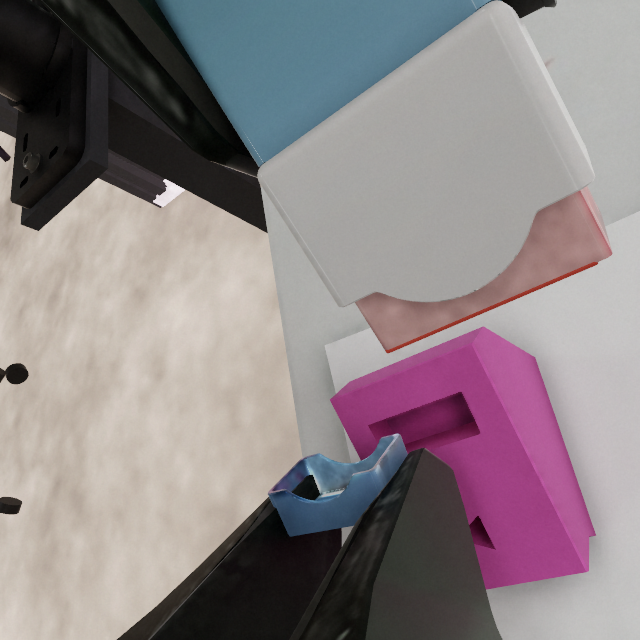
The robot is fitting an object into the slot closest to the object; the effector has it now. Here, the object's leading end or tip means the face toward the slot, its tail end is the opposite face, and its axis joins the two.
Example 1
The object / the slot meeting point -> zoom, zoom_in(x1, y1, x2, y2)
zoom_in(190, 340, 460, 610)
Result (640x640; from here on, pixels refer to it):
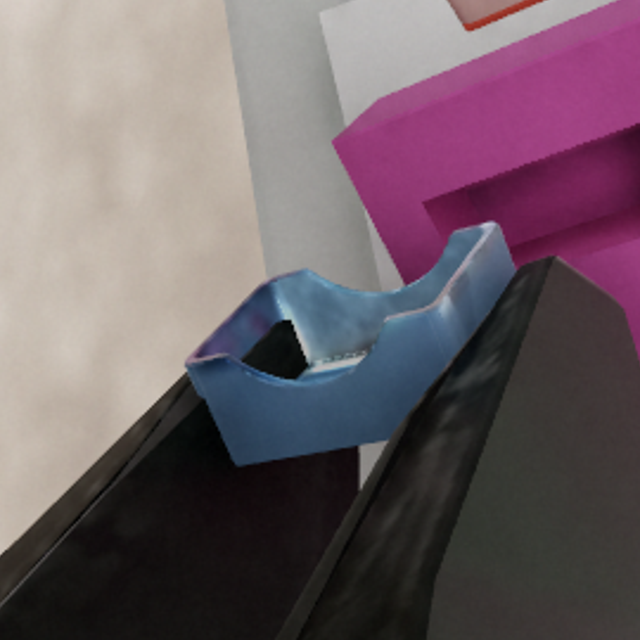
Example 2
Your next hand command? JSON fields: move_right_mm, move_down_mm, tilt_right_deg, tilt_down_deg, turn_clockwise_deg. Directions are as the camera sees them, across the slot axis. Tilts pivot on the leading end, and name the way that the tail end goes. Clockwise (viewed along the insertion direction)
{"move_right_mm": 7.4, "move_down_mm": 0.0, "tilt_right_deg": 0, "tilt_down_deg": 0, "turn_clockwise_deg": -4}
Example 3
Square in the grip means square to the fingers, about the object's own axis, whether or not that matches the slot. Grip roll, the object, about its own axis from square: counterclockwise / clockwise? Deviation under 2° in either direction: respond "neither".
neither
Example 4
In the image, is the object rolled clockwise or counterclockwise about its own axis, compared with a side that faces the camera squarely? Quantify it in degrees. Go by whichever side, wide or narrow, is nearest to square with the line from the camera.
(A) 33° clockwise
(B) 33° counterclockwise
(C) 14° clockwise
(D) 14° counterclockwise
A
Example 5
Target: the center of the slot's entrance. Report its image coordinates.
(551, 211)
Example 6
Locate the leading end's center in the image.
(399, 298)
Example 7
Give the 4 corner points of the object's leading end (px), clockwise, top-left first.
(266, 277), (502, 217), (546, 322), (307, 371)
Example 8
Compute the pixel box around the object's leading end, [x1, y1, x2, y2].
[266, 217, 546, 371]
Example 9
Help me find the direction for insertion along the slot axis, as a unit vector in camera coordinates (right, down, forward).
[0.42, -0.24, 0.88]
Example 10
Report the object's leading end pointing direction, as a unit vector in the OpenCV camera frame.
[0.42, -0.24, 0.88]
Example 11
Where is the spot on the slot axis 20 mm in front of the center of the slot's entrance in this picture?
(488, 310)
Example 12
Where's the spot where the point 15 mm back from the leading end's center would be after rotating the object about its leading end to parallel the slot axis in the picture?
(327, 392)
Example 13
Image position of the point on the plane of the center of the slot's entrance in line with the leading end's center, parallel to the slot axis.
(477, 196)
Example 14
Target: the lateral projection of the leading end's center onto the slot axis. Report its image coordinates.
(483, 318)
